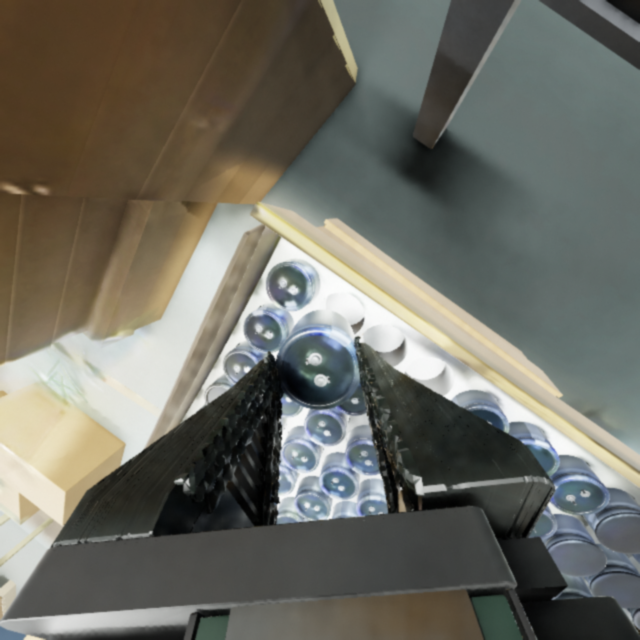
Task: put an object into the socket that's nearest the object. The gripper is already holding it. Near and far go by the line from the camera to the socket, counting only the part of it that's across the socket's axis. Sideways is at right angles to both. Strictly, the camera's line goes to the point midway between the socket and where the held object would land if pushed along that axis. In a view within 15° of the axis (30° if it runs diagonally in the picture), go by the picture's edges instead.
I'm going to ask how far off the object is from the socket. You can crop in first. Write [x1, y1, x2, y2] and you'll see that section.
[230, 260, 400, 430]
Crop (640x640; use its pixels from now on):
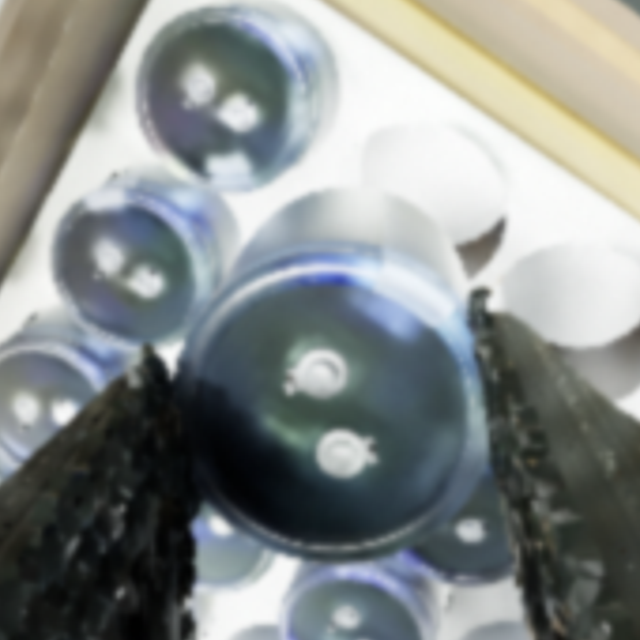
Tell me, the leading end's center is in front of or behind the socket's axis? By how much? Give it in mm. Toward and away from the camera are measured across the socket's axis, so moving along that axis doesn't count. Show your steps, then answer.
Leading end at (349, 300), socket at (416, 211)
Gap along the axis ≈ 61.7 mm
Pushed straight in, it lands at (410, 196)
Its miss has a component of 9.5 px toward the viewer
Scale that way ≈ 4.33 px/mm
Offset = 9.5 / 4.33 = 2.2 mm
Answer: in front, 2.2 mm
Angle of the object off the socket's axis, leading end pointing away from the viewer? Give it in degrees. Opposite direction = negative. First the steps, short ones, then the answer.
Leading end at (349, 300)
50 mm back along its center line: (332, 416)
If it were straight, that would be at (258, 458)
The difference has a component of 67.1 px toward the viewer
At about 7.36 px/mm, that's 67.1 / 7.36 = 9.1 mm
Its back end leans asin(9.1 / 50) = 10° that way, so its leading end points away from the viewer
Answer: 10
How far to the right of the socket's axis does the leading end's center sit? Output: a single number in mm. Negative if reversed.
-2.8
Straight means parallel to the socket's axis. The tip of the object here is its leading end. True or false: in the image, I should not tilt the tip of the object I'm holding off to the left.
True
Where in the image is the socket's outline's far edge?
(376, 283)
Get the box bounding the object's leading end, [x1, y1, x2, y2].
[233, 185, 467, 412]
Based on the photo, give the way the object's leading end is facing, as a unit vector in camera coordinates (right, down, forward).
[0.05, -0.19, 0.98]
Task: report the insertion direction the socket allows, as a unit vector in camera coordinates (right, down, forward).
[0.22, -0.30, 0.93]
